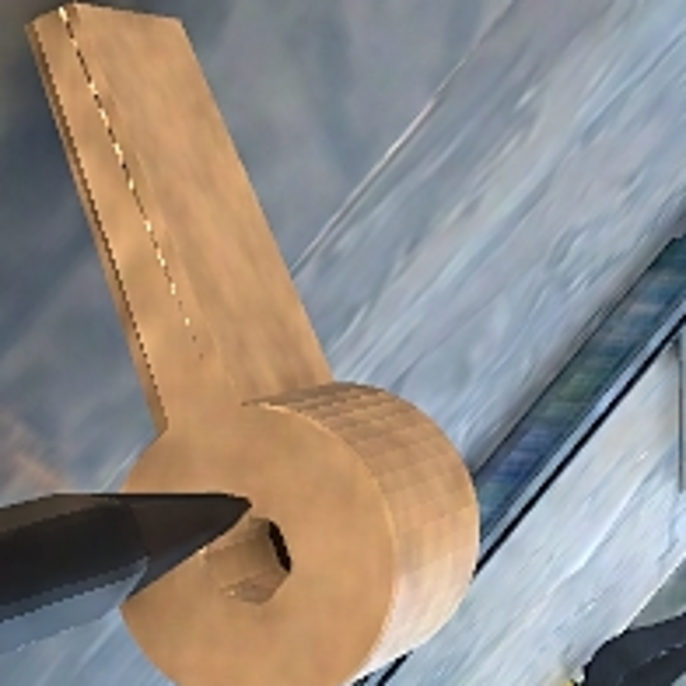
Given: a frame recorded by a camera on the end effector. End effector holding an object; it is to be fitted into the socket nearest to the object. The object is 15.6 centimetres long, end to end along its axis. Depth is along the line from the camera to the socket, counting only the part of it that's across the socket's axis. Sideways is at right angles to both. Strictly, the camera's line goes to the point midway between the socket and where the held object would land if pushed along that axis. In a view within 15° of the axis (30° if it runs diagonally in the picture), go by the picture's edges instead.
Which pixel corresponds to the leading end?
x=244, y=504
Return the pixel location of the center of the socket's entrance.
x=247, y=558
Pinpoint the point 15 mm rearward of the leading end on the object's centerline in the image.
x=137, y=537
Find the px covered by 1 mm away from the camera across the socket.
14.2
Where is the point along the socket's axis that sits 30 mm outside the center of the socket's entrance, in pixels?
x=47, y=633
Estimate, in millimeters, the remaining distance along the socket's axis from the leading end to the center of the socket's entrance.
2.4 mm
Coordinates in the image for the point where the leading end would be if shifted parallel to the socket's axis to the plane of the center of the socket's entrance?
x=258, y=500
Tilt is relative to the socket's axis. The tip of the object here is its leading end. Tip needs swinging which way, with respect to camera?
Away from the camera.
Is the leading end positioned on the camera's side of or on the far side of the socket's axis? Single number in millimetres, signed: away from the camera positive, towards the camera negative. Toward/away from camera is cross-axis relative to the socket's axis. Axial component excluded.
-2.0
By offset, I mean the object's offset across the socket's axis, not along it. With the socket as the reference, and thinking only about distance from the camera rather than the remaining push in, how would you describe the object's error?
Closer to the camera than the target
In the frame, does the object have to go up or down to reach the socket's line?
It has to go down in the frame.
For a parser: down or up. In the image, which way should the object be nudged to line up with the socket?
down
